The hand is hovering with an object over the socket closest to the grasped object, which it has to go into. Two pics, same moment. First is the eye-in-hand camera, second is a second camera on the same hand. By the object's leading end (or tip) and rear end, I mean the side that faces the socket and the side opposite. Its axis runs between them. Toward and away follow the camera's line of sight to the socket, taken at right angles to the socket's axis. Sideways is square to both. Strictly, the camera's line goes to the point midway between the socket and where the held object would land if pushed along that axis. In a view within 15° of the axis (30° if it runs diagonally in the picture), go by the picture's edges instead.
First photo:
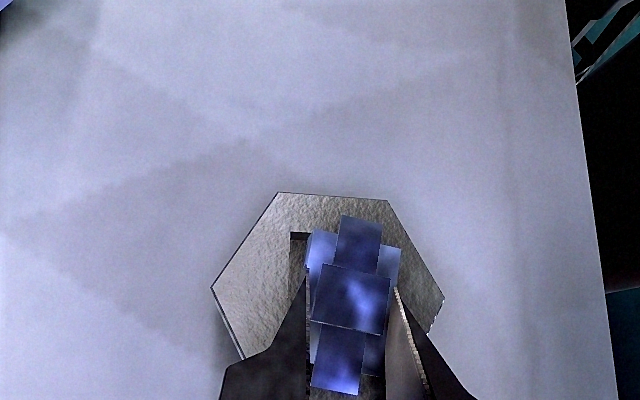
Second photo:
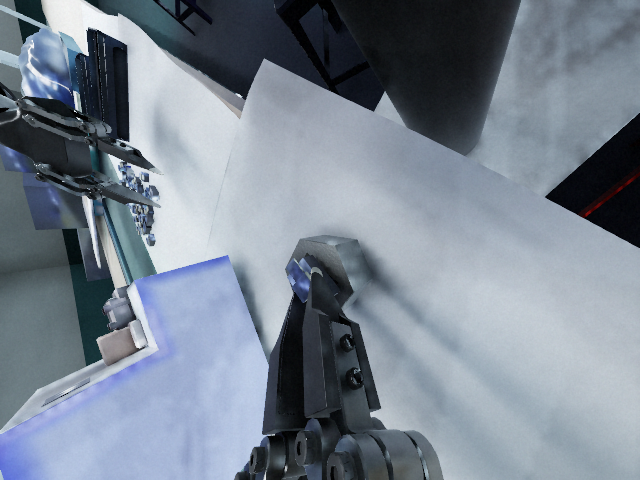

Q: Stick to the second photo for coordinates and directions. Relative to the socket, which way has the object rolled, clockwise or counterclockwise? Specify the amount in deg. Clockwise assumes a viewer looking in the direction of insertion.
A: 9.4° clockwise

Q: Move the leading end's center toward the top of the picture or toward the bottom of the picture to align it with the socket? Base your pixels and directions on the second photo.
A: Up

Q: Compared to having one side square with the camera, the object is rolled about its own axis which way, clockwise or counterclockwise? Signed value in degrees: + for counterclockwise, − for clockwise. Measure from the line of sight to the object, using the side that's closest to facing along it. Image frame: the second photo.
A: 14.9

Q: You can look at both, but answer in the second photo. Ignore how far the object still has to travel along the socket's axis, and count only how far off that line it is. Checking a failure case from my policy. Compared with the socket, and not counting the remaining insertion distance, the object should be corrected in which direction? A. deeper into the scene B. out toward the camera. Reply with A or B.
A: A

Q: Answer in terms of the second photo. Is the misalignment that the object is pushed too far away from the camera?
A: No

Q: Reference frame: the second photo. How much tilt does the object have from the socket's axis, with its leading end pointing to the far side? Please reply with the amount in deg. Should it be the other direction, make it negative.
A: 1.4
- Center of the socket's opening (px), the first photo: (332, 292)
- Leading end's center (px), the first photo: (338, 304)
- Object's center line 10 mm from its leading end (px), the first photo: (349, 300)
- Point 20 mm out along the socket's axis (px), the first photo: (353, 277)
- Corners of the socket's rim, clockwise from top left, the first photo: (290, 231), (375, 236), (377, 357), (284, 355)
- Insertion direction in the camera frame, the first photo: [-0.16, 0.32, 0.93]
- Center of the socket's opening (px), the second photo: (314, 278)
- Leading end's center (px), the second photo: (317, 281)
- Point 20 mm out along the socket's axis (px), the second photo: (291, 289)
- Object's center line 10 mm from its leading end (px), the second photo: (306, 286)
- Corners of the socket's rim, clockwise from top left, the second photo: (306, 252), (338, 283), (322, 305), (294, 275)
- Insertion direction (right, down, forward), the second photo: [0.59, -0.11, 0.80]
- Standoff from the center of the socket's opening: 1.2 mm
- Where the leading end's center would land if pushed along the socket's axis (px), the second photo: (318, 280)
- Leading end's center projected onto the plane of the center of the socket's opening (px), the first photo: (337, 305)

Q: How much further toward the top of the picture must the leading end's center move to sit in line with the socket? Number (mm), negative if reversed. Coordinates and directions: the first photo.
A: 2.7
